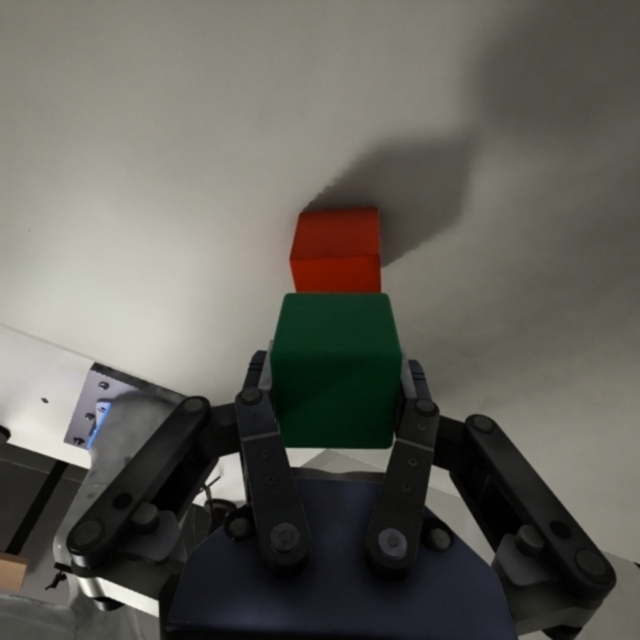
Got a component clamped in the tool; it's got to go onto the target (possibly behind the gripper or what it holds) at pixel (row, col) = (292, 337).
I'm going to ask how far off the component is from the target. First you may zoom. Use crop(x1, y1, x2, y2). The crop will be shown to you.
crop(210, 210, 500, 500)
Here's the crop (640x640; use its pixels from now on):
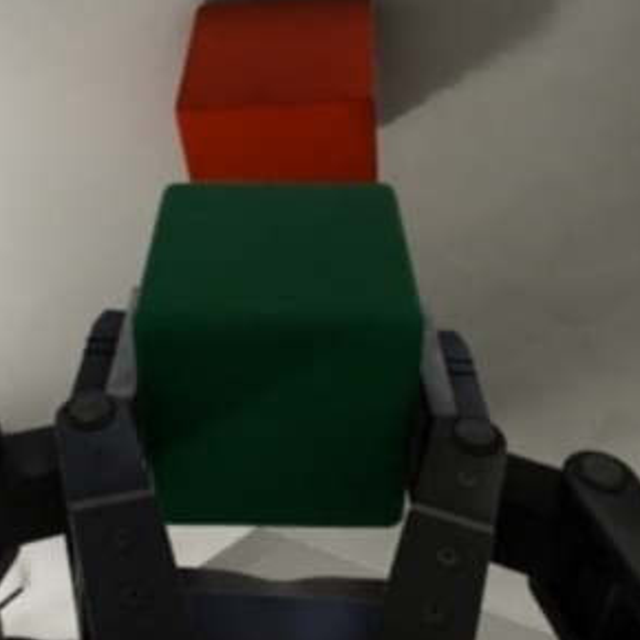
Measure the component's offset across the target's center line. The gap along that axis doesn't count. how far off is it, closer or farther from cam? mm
closer, 4 mm
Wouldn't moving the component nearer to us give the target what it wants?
No
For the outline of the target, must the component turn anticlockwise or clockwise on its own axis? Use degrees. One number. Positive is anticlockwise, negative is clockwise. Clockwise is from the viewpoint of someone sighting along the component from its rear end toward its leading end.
5.7
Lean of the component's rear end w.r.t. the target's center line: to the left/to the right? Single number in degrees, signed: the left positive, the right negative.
-2.5
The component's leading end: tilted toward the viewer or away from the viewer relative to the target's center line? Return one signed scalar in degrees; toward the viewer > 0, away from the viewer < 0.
-13.6
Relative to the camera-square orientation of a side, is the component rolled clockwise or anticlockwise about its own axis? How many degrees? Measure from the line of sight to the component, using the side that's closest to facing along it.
clockwise, 0.6°
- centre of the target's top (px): (282, 180)
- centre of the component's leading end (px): (278, 279)
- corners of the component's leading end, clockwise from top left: (163, 179), (395, 179), (379, 367), (175, 365)
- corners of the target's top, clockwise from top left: (172, 109), (376, 97), (380, 245), (203, 250)
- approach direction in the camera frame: [0.08, -0.70, 0.71]
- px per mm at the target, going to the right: 3.9
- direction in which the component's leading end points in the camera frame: [0.03, -0.52, 0.86]
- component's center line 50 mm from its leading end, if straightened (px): (263, 473)
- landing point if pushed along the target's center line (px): (286, 170)
